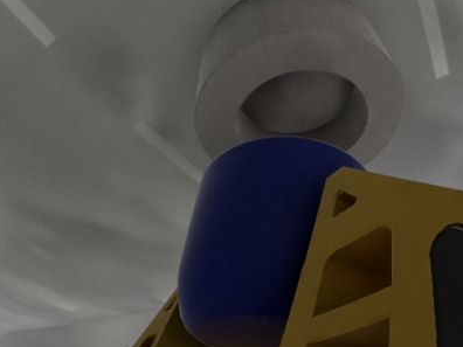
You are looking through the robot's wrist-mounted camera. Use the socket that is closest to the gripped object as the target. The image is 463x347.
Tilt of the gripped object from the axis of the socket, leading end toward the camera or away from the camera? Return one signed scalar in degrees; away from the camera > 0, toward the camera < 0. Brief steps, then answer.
If it were straight, the gripped object would be seen about 55° from end-on
It's seen about 50° from end-on
Its back end leans 55 - 50 = 5° toward the camera, so its leading end points away from the camera
=> 5
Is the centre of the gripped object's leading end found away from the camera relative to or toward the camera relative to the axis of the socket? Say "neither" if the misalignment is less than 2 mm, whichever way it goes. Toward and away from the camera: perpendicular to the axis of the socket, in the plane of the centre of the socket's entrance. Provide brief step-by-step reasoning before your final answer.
Leading end at (287, 196), socket at (303, 125)
Gap along the axis ≈ 33.0 mm
Pushed straight in, it lands at (276, 111)
Its miss has a component of 18.4 px toward the camera
Scale that way ≈ 2.27 px/mm
Offset = 18.4 / 2.27 = 8.1 mm
=> Toward
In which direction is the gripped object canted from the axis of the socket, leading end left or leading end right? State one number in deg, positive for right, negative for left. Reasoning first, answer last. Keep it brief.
Leading end at (287, 196)
30 mm back along its center line: (283, 307)
If it were straight, that would be at (303, 310)
The difference has a component of 18.4 px left
At about 4.87 px/mm, that's 18.4 / 4.87 = 3.8 mm
Its back end leans asin(3.8 / 30) = 7° that way, so its leading end points right
=> 7
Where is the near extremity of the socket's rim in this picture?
(295, 70)
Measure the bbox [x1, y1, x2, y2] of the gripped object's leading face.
[202, 132, 372, 242]
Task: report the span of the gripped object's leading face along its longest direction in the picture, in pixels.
170 px
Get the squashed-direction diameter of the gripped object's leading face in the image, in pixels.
110 px
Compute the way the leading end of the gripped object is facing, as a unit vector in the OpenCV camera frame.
[0.01, -0.62, 0.79]
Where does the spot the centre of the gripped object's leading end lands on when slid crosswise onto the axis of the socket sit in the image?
(319, 208)
